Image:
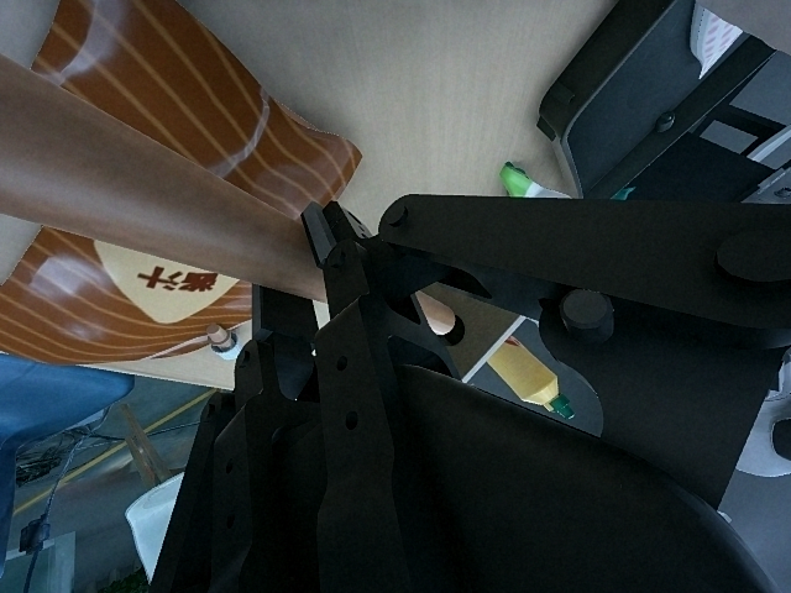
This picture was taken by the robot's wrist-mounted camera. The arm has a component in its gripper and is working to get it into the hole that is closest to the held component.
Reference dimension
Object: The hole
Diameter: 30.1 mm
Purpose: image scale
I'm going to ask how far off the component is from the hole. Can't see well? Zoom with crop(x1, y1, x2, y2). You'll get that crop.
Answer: crop(380, 250, 510, 380)
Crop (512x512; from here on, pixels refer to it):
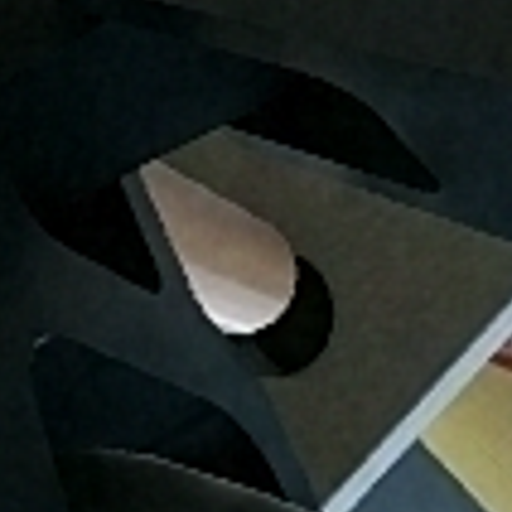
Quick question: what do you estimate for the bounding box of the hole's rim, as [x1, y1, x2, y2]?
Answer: [209, 247, 334, 378]
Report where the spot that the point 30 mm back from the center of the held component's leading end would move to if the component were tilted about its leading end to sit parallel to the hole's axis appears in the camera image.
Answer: [182, 266]
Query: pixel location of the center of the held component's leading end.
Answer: [241, 275]
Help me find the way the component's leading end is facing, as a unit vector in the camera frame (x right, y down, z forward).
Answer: [0.51, 0.23, 0.83]
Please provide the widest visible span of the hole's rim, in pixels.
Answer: 131 px
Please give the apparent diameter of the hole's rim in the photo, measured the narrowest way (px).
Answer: 124 px
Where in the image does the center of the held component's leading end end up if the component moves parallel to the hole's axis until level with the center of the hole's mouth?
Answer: [279, 281]
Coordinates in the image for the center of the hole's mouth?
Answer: [269, 312]
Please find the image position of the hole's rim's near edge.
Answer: [333, 320]
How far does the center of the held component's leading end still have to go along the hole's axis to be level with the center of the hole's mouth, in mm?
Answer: Unclear at this size: about 14 to 40 mm. A closer look would settle it.
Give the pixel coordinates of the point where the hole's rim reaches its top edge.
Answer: [276, 248]
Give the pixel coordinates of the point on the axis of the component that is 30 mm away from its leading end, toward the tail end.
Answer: [183, 251]
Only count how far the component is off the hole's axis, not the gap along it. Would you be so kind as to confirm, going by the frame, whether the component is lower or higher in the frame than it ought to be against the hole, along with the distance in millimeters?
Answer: Higher, 7 mm
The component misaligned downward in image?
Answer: No
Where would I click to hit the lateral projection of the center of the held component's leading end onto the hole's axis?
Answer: [231, 309]
